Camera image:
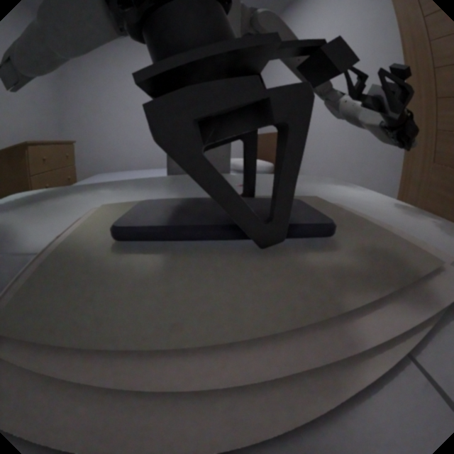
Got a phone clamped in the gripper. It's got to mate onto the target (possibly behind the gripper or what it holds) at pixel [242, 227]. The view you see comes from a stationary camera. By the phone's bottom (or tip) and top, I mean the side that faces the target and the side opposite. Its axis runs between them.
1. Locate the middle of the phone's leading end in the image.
(224, 221)
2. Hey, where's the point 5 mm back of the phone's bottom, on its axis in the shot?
(224, 214)
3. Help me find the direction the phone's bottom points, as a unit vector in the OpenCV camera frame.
[-0.01, 0.94, 0.35]
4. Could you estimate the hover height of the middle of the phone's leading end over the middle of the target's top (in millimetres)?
3.3 mm
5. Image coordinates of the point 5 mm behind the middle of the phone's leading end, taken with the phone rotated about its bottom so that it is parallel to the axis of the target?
(224, 214)
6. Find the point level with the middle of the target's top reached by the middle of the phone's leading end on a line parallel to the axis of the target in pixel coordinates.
(223, 225)
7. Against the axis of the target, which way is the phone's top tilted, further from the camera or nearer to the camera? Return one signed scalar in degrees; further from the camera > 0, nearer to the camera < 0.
1
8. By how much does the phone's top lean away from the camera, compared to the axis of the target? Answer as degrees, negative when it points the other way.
1
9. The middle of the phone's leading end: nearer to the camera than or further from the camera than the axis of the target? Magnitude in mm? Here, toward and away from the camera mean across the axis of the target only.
Further, 1.2 mm
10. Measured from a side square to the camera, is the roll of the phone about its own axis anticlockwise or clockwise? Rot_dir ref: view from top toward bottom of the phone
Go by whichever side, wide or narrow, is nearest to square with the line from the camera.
Anticlockwise
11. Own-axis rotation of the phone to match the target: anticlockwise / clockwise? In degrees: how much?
Anticlockwise, 8°
